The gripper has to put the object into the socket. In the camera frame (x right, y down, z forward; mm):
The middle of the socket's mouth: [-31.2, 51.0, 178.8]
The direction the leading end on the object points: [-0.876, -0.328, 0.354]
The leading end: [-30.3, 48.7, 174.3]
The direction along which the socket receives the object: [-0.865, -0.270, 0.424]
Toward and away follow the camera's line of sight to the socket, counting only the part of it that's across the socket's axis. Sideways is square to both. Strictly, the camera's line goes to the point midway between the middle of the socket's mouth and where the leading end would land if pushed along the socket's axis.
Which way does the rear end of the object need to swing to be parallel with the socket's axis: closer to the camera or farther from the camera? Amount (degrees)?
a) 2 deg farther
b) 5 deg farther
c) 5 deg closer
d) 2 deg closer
c

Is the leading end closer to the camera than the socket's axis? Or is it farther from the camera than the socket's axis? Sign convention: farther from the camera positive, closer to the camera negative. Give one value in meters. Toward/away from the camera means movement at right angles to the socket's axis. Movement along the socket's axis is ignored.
-0.0046

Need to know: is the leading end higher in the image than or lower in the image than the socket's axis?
Higher

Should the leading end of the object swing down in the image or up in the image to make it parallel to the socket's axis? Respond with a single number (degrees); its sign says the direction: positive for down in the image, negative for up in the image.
1
